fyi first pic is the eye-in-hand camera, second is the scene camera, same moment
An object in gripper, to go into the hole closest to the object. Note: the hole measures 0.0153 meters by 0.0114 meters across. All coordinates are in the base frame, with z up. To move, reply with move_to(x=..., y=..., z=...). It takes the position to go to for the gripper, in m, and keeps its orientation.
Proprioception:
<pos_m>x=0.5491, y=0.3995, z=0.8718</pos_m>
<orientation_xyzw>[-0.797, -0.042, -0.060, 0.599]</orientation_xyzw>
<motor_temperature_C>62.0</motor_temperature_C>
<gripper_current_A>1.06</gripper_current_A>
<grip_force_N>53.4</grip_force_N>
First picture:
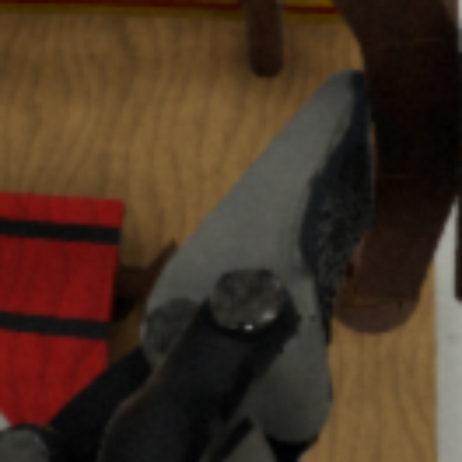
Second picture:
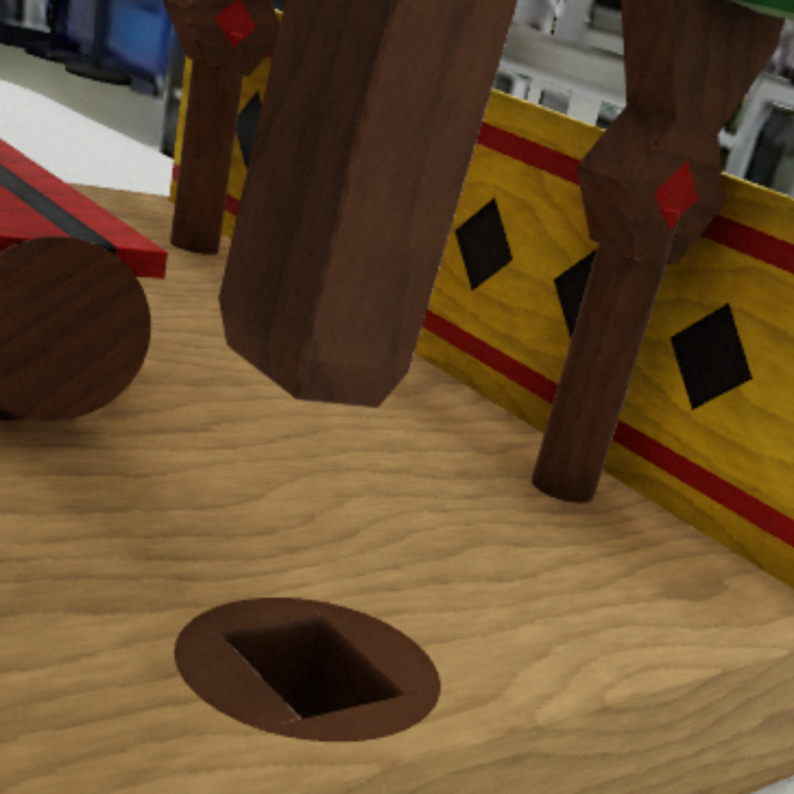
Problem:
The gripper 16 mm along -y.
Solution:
move_to(x=0.5491, y=0.3835, z=0.8718)
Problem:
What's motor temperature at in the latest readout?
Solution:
62.0 C
